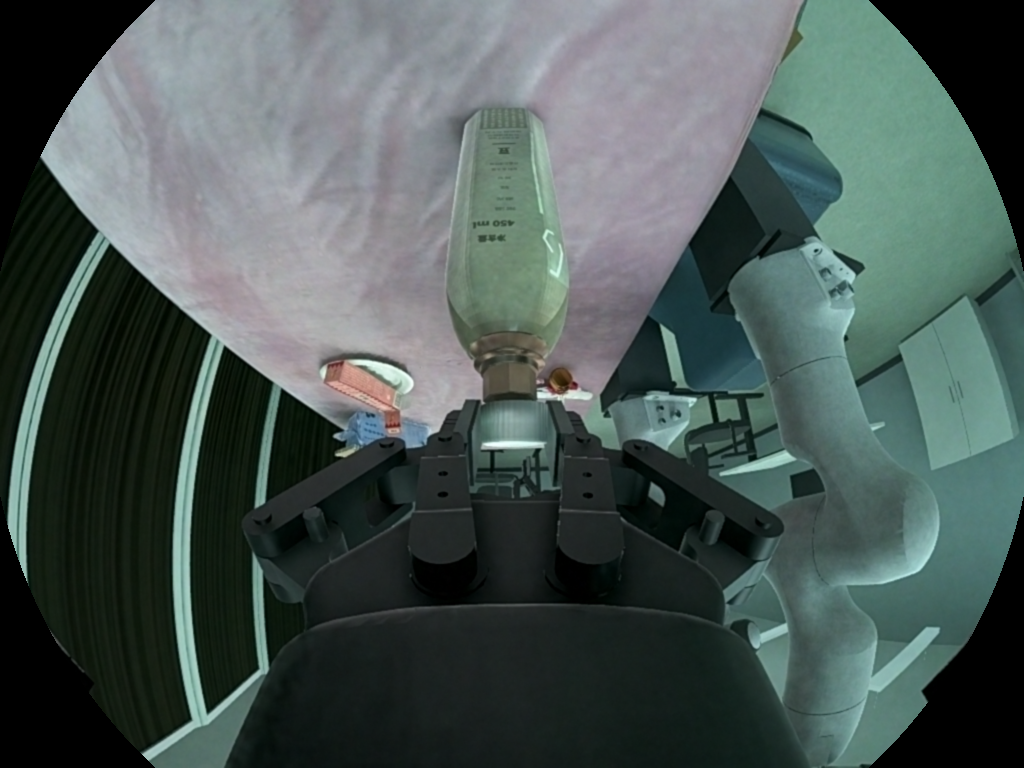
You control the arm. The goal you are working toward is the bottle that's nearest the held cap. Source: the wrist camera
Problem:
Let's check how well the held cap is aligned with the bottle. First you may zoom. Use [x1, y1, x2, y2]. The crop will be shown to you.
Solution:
[450, 350, 570, 470]
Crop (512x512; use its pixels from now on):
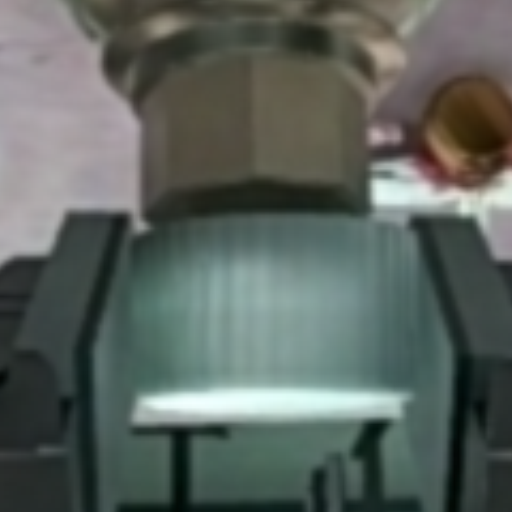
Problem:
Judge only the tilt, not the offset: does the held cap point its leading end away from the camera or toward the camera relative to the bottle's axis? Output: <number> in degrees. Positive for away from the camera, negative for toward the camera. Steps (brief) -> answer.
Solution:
If it were straight, the held cap would be seen about 71° from end-on
It's seen about 80° from end-on
Its tail end leans 80 - 71 = 9° away from the camera, so its leading end points toward the camera
Answer: -9
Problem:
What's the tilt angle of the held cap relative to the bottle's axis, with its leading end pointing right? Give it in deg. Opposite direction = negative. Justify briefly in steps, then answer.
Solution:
Leading end at [274, 239]
10 mm back along its center line: [275, 339]
If it were straight, that would be at [277, 336]
The difference has a component of 1.1 px left
At about 10.2 px/mm, that's 1.1 / 10.2 = 0.1 mm
Its tail end leans asin(0.1 / 10) = 1° that way, so its leading end points right
Answer: 1
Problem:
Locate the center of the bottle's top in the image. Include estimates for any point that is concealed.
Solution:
[257, 216]
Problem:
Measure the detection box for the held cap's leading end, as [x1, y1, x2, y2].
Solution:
[130, 212, 418, 262]
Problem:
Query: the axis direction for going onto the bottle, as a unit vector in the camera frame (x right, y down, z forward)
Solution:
[-0.02, -0.92, 0.38]
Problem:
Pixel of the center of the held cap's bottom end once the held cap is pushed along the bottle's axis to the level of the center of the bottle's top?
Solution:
[273, 215]
